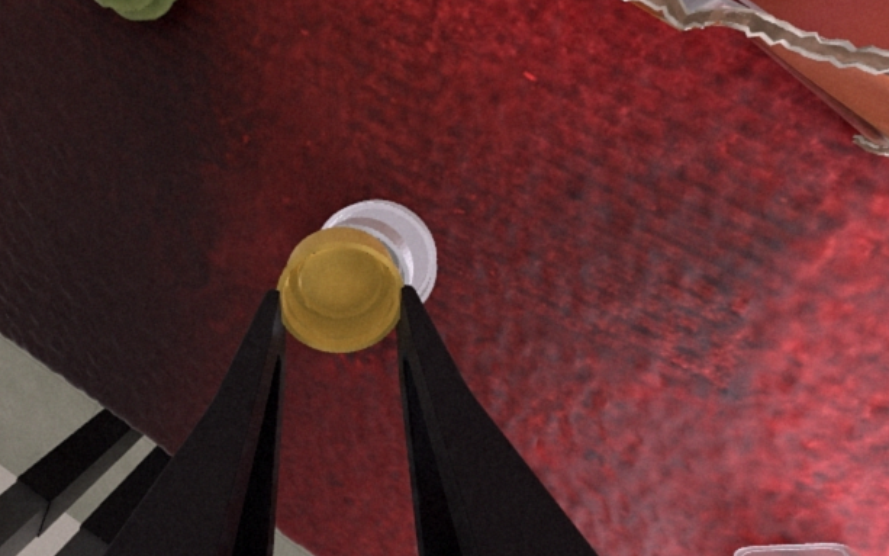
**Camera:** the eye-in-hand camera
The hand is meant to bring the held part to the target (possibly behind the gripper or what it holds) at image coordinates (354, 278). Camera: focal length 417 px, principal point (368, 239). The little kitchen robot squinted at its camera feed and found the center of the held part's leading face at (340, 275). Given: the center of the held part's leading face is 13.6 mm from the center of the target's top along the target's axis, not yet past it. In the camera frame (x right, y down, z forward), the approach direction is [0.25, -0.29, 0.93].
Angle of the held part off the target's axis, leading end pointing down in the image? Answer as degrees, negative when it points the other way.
-6

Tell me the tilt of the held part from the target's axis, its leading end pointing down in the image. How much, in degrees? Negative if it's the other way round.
-6

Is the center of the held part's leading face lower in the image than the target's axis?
No

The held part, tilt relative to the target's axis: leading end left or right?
Left

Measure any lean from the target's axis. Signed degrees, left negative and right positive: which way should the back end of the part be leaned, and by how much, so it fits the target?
-18°
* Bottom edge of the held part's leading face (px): (341, 321)
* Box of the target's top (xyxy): [302, 224, 409, 328]
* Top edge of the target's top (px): (353, 223)
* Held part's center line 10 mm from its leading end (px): (341, 294)
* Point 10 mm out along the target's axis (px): (344, 291)
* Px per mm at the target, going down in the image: 3.0
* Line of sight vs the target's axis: 28°
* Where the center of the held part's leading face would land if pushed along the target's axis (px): (354, 259)
